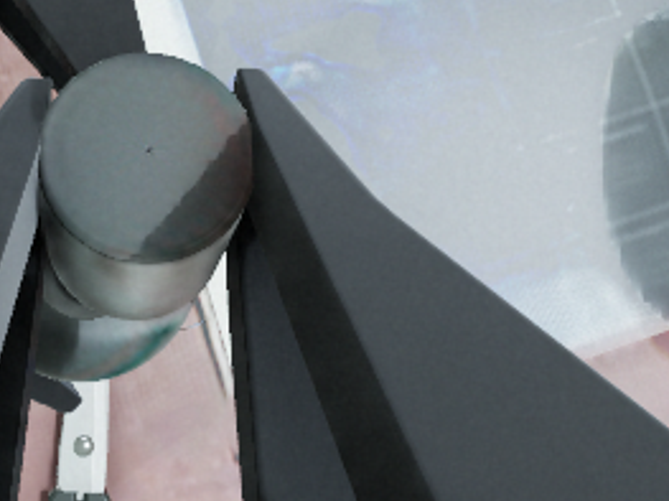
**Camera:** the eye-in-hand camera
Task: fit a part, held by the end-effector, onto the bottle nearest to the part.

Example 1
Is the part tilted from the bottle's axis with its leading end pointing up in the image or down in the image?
down
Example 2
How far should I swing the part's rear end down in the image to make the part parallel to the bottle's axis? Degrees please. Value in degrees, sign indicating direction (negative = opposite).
16
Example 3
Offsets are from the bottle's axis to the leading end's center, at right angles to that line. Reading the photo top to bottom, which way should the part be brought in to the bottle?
Toward the bottom
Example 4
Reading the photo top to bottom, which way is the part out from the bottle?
Toward the top
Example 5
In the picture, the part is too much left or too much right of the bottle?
Too much right
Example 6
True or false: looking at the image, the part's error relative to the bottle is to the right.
True
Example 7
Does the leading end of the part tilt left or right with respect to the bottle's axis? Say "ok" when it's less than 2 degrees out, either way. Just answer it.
ok
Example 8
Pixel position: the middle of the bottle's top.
(89, 268)
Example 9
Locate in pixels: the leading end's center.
(135, 230)
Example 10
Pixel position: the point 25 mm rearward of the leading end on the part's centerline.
(146, 161)
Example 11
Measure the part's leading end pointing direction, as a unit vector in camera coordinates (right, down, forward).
[-0.07, 0.45, 0.89]
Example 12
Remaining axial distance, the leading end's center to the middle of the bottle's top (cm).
Hard to tell from nearly end-on: roughly 0.00 to 1.00 cm. A side view would settle it.
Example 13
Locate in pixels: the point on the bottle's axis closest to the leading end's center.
(89, 270)
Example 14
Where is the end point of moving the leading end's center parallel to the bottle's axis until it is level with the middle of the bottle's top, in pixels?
(133, 230)
